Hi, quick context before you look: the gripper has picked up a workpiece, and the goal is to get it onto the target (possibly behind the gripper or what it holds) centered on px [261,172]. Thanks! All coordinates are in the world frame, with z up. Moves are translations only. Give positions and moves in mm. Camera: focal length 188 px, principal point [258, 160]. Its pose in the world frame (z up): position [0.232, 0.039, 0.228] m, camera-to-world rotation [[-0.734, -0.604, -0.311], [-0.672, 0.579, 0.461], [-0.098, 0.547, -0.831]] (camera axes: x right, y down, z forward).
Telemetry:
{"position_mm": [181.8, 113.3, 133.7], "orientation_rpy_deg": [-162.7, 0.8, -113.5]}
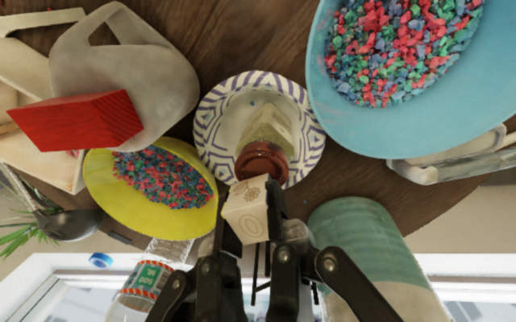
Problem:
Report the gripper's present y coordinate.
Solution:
113.3
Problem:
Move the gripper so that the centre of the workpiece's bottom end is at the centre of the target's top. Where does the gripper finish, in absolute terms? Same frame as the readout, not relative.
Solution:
[185.6, 108.1, 116.0]
